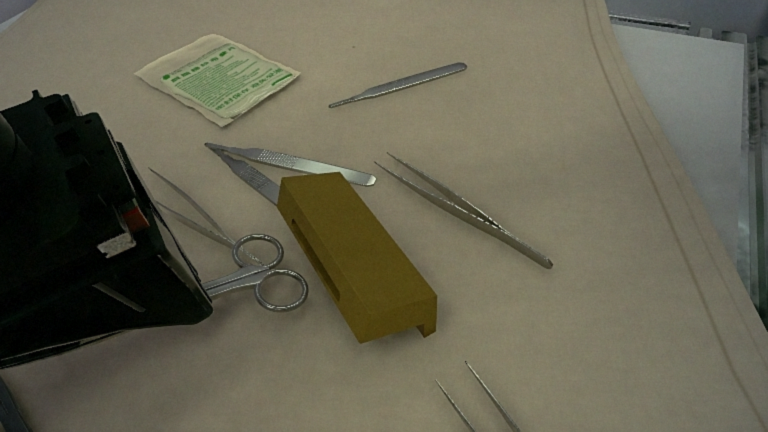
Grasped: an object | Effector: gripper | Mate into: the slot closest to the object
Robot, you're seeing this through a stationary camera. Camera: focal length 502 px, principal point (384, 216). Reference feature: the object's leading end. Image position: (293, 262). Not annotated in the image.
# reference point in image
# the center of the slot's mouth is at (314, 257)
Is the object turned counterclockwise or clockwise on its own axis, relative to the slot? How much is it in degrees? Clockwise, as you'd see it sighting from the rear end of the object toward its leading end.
0°
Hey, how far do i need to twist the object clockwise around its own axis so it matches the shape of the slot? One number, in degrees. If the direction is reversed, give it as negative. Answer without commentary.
0
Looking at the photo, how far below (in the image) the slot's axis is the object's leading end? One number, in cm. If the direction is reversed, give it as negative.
0.1
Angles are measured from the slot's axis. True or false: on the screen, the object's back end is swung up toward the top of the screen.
False
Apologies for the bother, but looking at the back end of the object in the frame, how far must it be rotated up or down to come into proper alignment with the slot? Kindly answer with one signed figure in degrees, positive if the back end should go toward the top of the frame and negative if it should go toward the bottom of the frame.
+7°
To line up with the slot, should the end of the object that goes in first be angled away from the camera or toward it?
away
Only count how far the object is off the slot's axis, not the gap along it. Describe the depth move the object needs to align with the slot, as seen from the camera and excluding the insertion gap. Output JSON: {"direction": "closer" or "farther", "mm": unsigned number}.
{"direction": "closer", "mm": 15}
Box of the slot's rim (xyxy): [291, 219, 340, 299]
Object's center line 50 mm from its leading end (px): (198, 295)
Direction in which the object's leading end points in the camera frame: [0.82, -0.27, 0.51]
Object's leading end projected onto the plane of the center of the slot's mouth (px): (303, 260)
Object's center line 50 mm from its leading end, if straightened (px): (196, 282)
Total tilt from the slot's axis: 8°
